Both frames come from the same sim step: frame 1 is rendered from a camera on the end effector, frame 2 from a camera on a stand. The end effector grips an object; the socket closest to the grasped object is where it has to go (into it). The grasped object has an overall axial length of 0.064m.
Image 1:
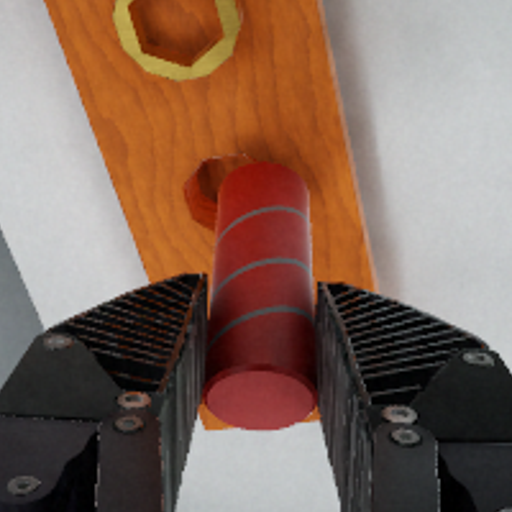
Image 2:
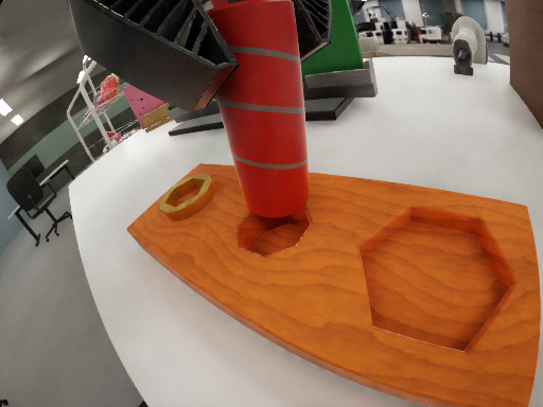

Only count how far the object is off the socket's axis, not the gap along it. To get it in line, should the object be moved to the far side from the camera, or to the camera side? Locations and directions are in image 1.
To the far side from the camera, 6 mm.
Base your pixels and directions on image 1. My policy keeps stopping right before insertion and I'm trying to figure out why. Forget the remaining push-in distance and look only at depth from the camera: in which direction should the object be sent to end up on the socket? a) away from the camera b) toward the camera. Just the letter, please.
a
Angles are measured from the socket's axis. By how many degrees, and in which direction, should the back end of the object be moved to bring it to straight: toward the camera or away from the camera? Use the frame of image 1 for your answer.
10°, toward the camera
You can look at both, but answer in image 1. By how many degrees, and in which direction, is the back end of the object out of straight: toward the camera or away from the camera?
10°, away from the camera
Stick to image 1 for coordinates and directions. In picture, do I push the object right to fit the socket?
No
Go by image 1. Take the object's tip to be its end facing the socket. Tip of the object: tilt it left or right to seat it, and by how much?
Right by 5°
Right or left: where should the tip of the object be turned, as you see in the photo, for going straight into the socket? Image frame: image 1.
right
